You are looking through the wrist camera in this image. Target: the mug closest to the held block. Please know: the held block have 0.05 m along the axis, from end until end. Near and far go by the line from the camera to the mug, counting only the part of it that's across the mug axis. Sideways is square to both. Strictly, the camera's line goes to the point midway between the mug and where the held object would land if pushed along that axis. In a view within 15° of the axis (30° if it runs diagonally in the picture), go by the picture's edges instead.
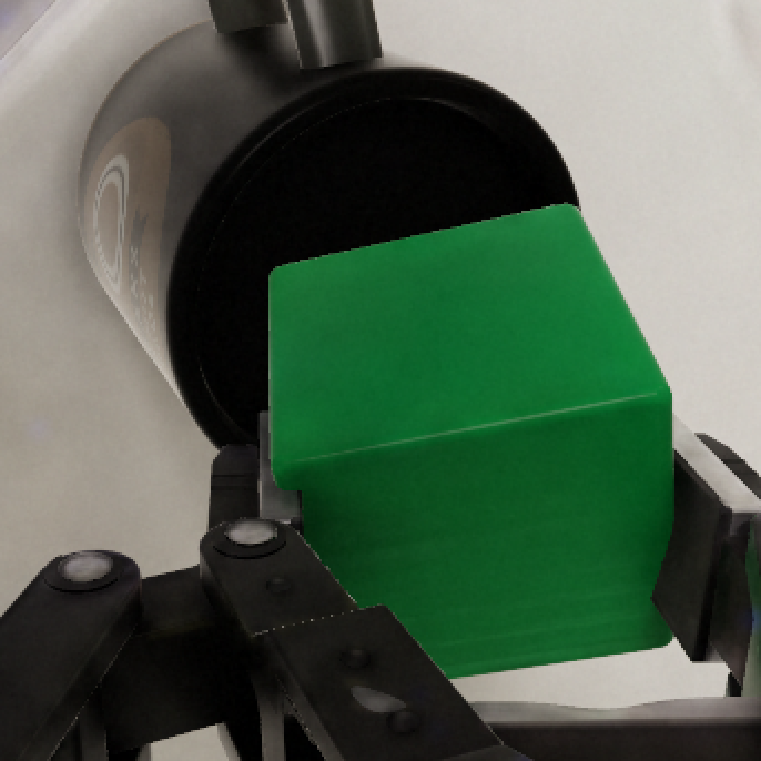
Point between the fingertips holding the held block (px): (454, 456)

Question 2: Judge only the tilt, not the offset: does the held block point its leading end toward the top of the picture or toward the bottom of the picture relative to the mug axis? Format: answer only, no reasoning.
Up

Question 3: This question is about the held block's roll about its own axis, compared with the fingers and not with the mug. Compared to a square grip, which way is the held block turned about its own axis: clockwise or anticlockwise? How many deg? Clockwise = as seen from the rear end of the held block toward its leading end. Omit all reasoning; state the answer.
12° anticlockwise
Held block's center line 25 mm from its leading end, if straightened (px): (515, 414)
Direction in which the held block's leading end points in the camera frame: [0.02, -0.62, 0.79]
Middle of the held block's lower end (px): (439, 354)

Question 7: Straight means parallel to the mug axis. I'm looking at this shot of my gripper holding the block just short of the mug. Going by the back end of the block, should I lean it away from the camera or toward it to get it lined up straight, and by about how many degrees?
Away from the camera, 6°

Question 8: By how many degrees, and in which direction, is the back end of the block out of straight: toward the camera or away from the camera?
6°, toward the camera
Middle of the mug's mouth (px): (392, 306)
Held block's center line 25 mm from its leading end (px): (461, 447)
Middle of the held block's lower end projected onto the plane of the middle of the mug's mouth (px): (385, 311)

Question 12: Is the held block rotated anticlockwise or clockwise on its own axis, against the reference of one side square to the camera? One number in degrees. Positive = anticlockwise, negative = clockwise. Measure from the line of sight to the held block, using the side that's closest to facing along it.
-3
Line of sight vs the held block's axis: 37°
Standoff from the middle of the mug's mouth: 21.8 mm

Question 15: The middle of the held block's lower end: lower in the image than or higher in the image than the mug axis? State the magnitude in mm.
1.4 mm lower

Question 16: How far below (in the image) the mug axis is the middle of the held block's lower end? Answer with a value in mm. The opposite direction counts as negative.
1.4
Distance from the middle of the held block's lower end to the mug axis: 1.5 mm
